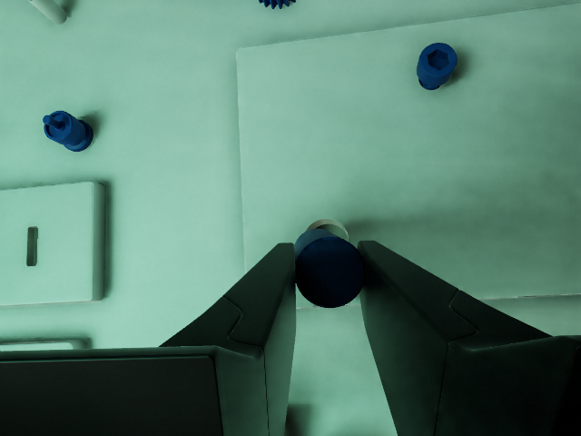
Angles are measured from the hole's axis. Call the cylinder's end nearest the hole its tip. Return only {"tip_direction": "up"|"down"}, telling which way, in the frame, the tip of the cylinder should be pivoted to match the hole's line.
{"tip_direction": "down"}
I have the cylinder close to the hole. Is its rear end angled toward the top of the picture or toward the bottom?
Bottom
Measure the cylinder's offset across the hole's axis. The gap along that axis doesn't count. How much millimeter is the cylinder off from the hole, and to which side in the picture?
2.0 mm to the left
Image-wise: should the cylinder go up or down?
Up
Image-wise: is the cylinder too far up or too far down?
Too far down
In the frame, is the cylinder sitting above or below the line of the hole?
Below
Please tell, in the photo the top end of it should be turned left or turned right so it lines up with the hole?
left
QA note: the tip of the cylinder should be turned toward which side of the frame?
Right
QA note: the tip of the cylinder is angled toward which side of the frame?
Left
